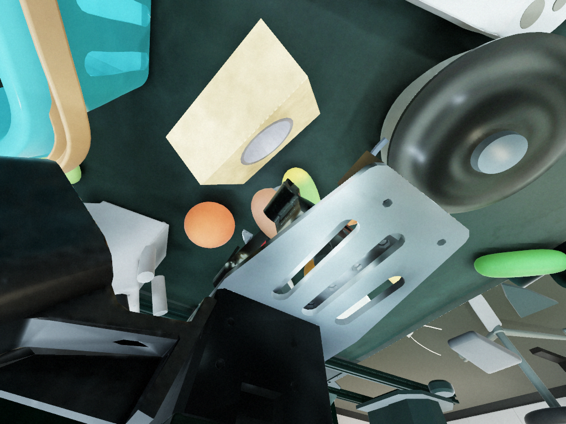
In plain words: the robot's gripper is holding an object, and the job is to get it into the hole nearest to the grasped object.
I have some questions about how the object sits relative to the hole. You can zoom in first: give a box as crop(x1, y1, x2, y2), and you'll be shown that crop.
crop(180, 70, 350, 240)
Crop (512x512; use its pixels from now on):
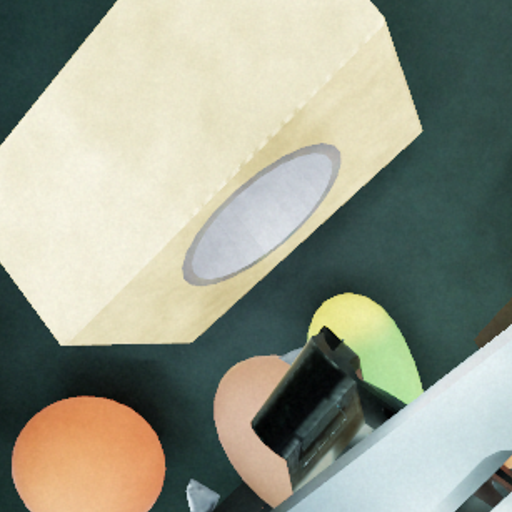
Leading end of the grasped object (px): (227, 374)
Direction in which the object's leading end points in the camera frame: [-0.75, -0.65, 0.11]
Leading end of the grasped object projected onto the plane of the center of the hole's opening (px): (184, 316)
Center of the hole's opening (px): (263, 221)
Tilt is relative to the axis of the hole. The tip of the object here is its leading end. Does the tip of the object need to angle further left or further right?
Further right
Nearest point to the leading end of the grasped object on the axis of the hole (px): (313, 286)
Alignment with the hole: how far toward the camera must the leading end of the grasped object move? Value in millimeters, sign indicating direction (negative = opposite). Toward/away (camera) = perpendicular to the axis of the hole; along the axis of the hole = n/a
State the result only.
21.2
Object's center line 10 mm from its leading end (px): (253, 396)
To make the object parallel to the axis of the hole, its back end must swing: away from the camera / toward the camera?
Away
